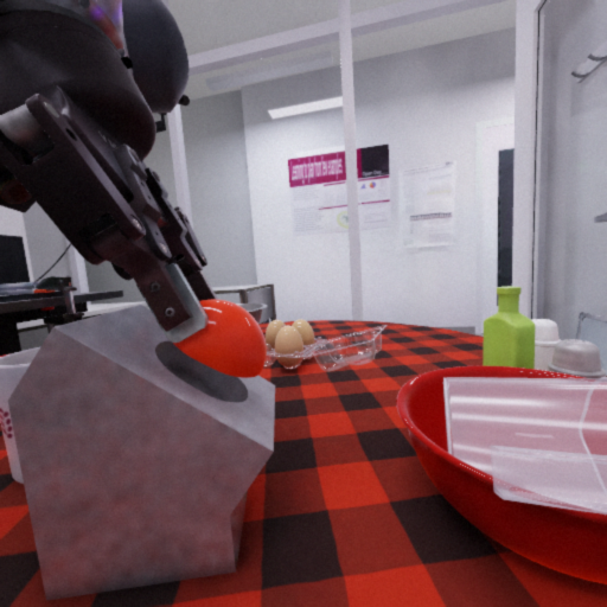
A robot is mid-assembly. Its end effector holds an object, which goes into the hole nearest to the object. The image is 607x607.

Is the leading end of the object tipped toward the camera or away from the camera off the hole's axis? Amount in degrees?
Away, 6.8 degrees
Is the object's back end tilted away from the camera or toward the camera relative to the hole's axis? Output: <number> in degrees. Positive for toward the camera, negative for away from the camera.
6.8
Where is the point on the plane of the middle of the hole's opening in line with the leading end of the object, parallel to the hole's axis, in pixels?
(201, 371)
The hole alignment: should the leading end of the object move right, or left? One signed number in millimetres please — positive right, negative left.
1.5
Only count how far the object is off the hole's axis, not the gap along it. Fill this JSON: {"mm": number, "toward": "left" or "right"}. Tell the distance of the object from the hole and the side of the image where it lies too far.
{"mm": 1.5, "toward": "left"}
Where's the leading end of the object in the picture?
(215, 349)
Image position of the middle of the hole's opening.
(204, 371)
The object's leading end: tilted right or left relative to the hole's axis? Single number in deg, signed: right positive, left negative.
4.2
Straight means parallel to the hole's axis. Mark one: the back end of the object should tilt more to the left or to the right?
right
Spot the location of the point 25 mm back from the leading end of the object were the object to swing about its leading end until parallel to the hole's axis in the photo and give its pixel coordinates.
(238, 314)
